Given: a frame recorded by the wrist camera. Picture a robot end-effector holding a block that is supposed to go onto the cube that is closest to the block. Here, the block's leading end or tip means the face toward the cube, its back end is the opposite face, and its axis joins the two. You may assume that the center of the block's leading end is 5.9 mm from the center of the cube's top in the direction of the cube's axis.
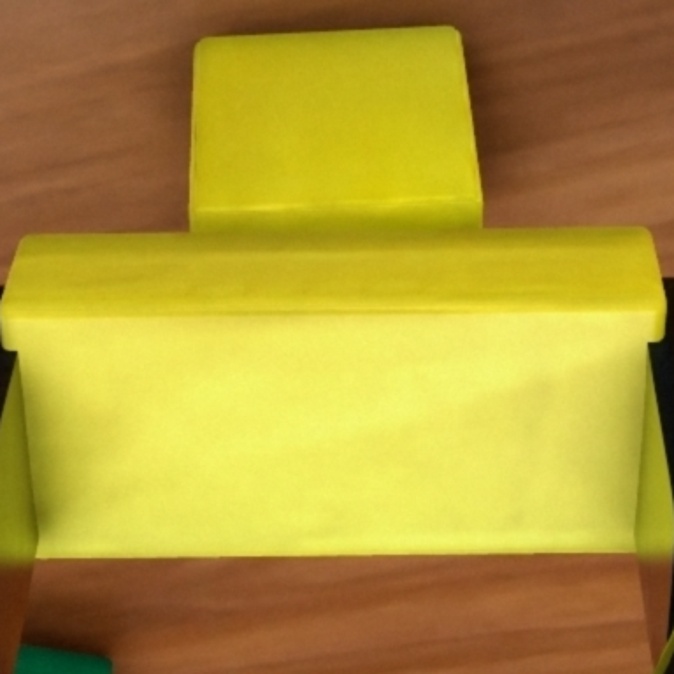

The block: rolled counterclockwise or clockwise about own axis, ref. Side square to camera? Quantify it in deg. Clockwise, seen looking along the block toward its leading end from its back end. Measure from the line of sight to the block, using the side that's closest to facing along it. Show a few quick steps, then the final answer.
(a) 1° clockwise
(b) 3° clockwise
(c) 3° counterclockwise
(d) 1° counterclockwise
Across its leading end, its midline runs from (34, 358) to (642, 350)
Square to the camera, that would run from (33, 346) to (641, 362)
So it's rolled about 3° counterclockwise
Final answer: c
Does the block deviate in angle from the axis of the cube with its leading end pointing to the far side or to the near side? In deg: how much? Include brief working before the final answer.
If it were straight, the block would be seen about 43° from end-on
It's seen about 32° from end-on
Its back end leans 43 - 32 = 11° to the near side, so its leading end points to the far side
Final answer: Far side, 11°
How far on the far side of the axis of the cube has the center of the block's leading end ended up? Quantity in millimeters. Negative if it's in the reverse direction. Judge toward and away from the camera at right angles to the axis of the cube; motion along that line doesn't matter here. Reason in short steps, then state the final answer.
Leading end at (337, 354), cube at (336, 314)
Gap along the axis ≈ 5.9 mm
Pushed straight on, it lands at (334, 315)
Its miss has a component of 0.5 px to the far side
Scale that way ≈ 7.38 px/mm
Offset = 0.5 / 7.38 = 0.1 mm
Final answer: 0.1
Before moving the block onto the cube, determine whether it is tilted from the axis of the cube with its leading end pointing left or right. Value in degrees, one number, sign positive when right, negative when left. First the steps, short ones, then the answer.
Leading end at (337, 354)
10 mm back along its center line: (335, 409)
If it were straight, that would be at (341, 425)
The difference has a component of 4.7 px left
At about 10.48 px/mm, that's 4.7 / 10.48 = 0.4 mm
Its back end leans asin(0.4 / 10) = 2° that way, so its leading end points right
Final answer: 2
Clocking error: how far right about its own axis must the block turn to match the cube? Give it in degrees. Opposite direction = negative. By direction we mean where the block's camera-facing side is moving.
-1
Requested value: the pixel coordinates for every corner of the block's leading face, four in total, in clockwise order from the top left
(19, 229), (651, 221), (634, 470), (48, 476)
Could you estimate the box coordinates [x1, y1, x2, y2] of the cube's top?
[178, 193, 484, 424]
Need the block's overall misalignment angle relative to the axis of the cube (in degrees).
12°
